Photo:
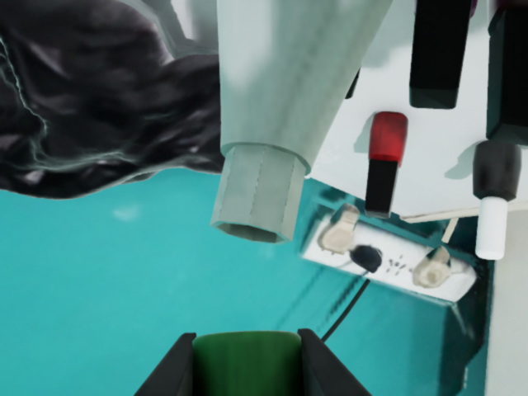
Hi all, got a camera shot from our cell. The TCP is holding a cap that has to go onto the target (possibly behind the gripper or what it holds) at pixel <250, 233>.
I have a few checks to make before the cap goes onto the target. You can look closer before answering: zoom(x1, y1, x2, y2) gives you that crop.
zoom(130, 146, 380, 396)
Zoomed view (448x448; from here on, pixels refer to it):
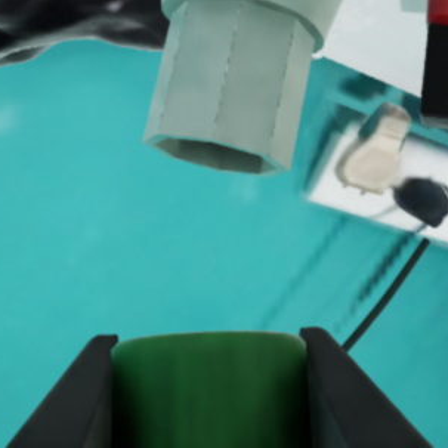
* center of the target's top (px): x=215, y=156
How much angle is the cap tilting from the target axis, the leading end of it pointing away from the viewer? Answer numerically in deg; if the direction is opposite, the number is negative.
5
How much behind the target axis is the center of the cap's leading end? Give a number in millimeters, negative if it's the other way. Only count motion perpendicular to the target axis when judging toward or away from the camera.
2.9
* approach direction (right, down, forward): [0.20, -0.94, 0.27]
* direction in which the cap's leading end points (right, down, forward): [-0.04, -0.94, 0.34]
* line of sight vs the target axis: 78°
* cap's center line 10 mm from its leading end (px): x=210, y=430
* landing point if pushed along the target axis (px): x=243, y=167
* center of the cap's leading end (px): x=208, y=339
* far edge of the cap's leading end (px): x=206, y=347
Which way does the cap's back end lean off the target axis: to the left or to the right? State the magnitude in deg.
right, 14°
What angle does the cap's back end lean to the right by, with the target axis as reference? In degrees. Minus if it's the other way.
14
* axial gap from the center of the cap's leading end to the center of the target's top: 20.7 mm
